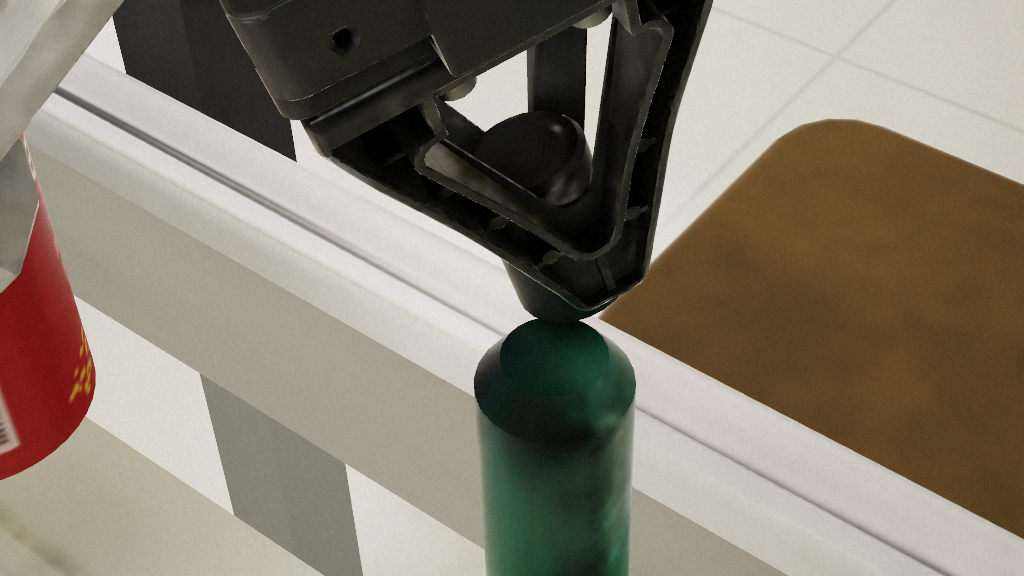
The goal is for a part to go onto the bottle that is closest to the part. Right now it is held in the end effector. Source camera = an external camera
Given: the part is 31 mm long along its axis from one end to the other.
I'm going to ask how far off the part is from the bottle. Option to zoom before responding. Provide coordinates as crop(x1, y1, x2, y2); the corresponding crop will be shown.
crop(410, 30, 820, 440)
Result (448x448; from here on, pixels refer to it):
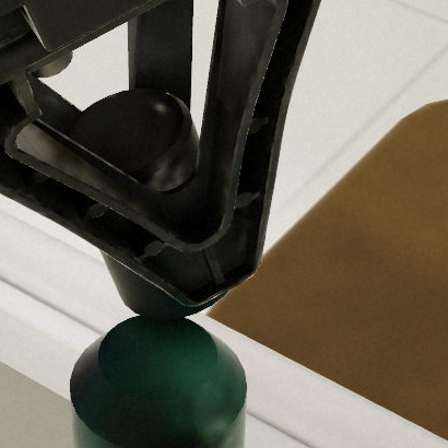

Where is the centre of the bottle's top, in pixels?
(157, 355)

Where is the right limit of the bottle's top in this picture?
(222, 355)

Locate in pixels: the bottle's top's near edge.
(157, 404)

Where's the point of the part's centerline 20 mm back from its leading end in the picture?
(144, 184)

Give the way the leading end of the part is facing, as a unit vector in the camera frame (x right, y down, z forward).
[0.29, 0.66, 0.69]

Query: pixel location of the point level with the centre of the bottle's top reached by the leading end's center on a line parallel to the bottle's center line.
(179, 286)

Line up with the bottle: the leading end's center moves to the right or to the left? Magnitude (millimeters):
left, 3.5 mm

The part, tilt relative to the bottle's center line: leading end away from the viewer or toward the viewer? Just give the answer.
away

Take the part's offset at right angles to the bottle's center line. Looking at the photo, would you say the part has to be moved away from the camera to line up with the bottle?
No
